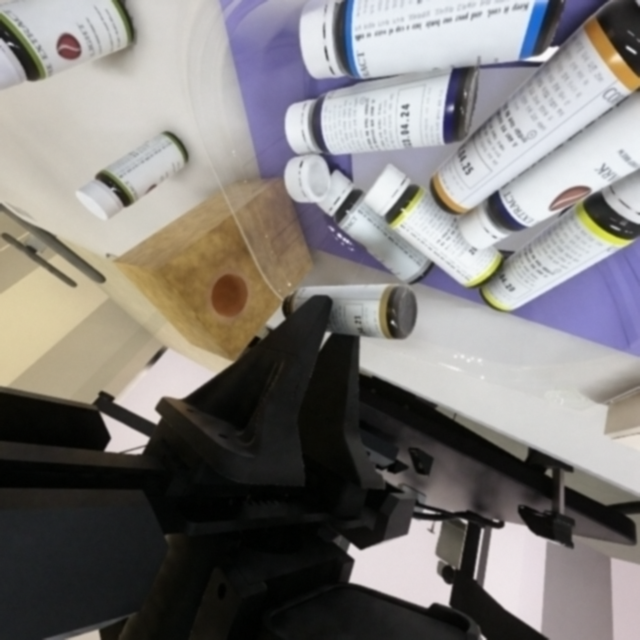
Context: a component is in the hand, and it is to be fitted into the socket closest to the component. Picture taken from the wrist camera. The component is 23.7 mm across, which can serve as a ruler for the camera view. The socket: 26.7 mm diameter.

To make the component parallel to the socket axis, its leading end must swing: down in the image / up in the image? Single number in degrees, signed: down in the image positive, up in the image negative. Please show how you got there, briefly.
Leading end at [292, 307]
50 mm back along its center line: [366, 310]
If it were straight, that would be at [372, 325]
The difference has a component of 12.5 px up in the image
At about 2.11 px/mm, that's 12.5 / 2.11 = 5.9 mm
Its rear end leans asin(5.9 / 50) = 7° that way, so its leading end points down in the image
Final answer: -7
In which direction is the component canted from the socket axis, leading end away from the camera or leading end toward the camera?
away
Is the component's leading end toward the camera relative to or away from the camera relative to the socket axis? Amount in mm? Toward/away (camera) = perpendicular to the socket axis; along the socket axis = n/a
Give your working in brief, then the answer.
Leading end at [292, 307], socket at [230, 295]
Gap along the axis ≈ 35.5 mm
Pushed straight in, it lands at [249, 298]
Its miss has a component of 19.0 px away from the camera
Scale that way ≈ 1.24 px/mm
Offset = 19.0 / 1.24 = 15.3 mm
Final answer: 15.3 mm away
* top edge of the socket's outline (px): [235, 274]
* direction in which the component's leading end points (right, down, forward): [-0.75, -0.06, 0.66]
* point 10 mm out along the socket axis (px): [242, 298]
